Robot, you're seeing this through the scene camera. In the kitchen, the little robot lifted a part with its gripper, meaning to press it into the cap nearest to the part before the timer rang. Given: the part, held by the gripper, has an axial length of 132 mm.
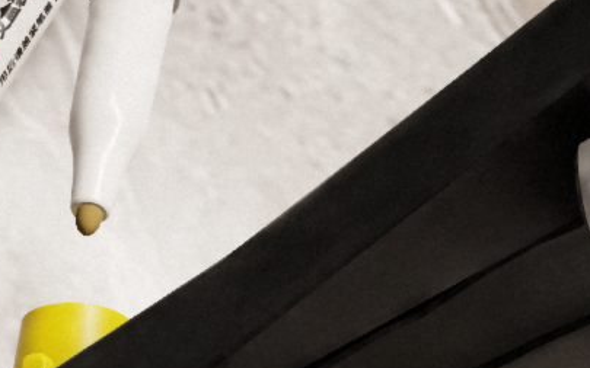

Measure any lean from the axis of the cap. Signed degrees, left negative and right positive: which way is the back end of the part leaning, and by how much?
+6°
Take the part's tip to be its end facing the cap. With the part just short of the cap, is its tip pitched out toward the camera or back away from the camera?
Out toward the camera
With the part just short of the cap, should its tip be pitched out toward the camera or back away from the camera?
Back away from the camera
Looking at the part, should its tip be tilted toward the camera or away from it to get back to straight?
away
